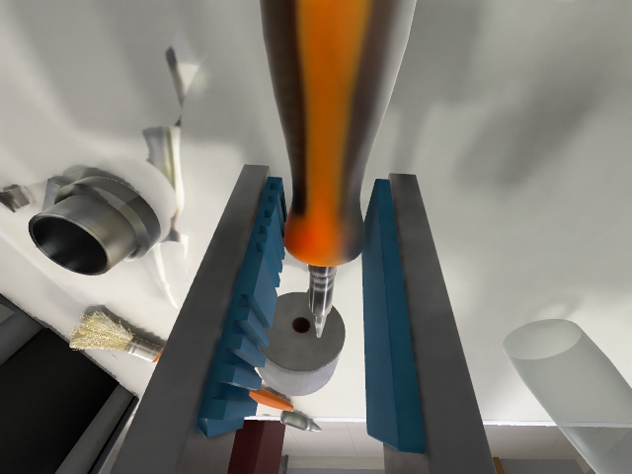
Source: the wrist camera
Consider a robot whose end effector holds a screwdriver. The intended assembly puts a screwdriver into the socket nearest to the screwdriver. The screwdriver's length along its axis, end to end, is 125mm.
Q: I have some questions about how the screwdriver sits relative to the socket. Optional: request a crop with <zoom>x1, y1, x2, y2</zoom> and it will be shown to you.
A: <zoom>260, 260, 390, 390</zoom>
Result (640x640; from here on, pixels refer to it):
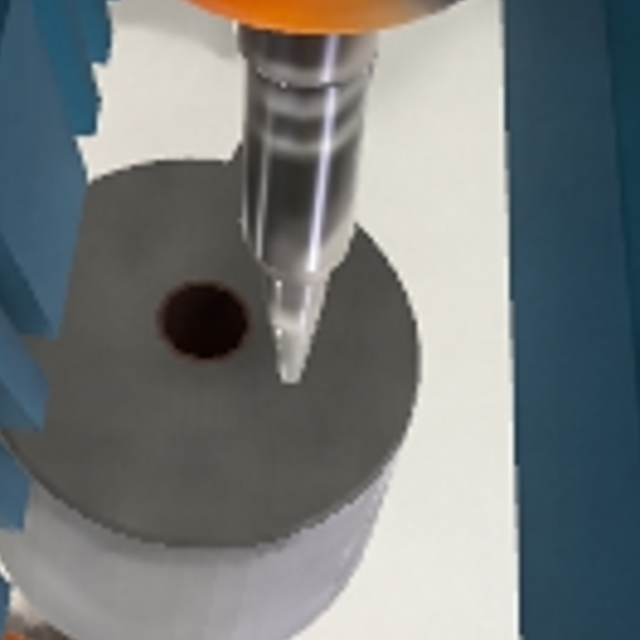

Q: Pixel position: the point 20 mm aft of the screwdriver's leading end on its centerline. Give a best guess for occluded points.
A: (299, 203)

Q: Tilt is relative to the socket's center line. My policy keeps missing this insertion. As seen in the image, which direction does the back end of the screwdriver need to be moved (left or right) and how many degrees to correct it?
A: Right, 6 degrees

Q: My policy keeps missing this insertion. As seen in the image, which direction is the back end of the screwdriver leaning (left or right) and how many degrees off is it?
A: Left, 6 degrees

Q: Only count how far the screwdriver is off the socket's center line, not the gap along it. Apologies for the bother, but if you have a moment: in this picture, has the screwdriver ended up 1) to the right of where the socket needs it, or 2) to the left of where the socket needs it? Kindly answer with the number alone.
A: 1

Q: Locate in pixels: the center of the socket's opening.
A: (205, 320)

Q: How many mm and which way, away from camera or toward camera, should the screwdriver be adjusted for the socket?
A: 7.2 mm away from the camera.

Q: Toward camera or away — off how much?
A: 7.2 mm toward the camera.

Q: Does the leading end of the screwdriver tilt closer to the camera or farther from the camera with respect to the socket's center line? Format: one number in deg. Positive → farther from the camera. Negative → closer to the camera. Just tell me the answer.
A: +1

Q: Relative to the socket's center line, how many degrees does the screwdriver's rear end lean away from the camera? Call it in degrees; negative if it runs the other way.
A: -1

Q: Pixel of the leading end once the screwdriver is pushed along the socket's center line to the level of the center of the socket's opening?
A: (280, 414)

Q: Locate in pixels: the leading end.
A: (290, 374)

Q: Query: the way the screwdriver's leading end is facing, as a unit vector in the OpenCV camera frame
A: [-0.02, 0.82, 0.56]
